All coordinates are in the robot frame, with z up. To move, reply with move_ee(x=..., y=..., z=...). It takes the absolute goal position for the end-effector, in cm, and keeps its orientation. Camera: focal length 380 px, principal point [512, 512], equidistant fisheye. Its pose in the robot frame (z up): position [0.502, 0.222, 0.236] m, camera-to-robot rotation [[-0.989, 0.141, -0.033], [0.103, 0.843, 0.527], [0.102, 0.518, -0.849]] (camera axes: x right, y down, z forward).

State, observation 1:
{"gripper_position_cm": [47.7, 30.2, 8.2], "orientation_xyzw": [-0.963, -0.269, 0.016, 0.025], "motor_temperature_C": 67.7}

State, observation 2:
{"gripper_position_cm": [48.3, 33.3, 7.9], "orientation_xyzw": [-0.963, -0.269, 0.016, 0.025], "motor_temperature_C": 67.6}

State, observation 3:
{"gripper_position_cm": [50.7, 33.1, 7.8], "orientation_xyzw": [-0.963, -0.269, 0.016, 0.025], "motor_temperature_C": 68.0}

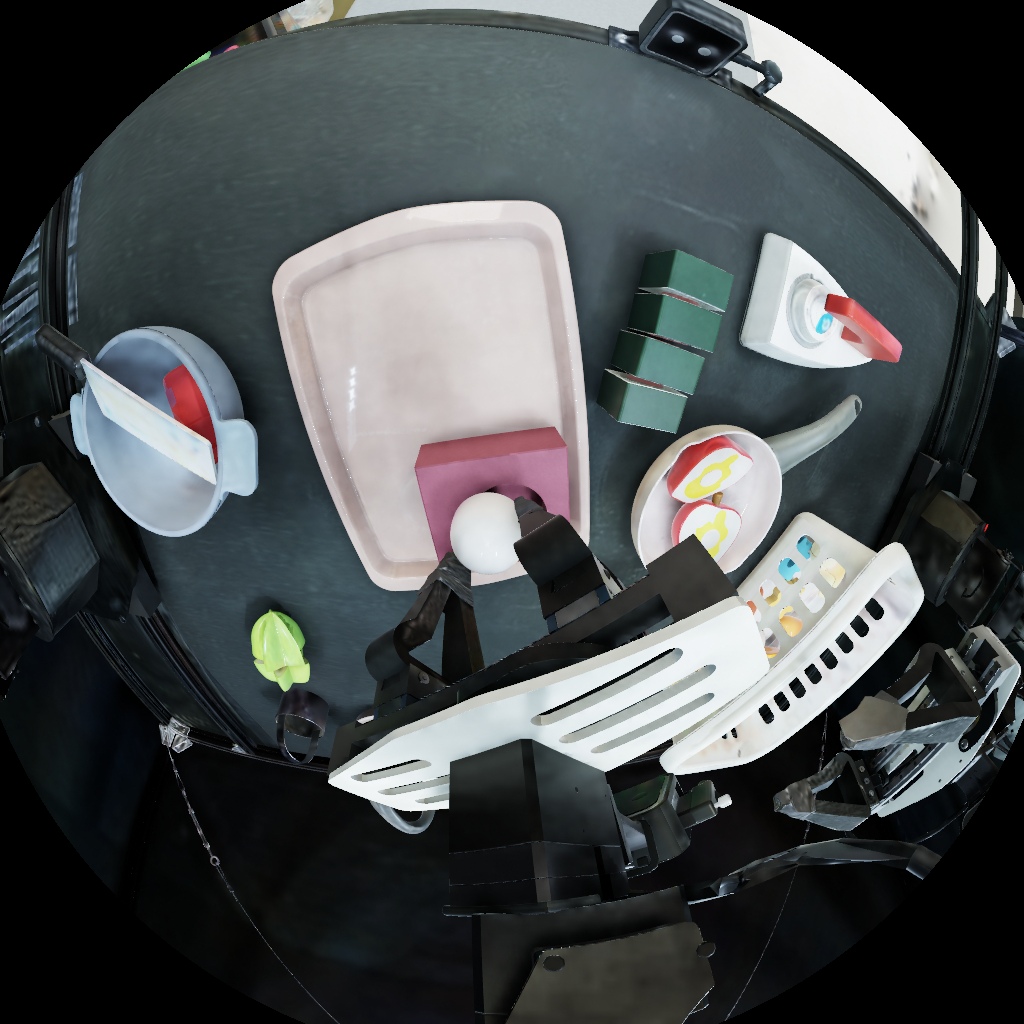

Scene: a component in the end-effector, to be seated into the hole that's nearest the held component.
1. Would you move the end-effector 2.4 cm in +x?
move_ee(x=53.1, y=33.1, z=7.8)
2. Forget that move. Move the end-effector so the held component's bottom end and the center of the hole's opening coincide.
move_ee(x=49.7, y=33.2, z=7.1)
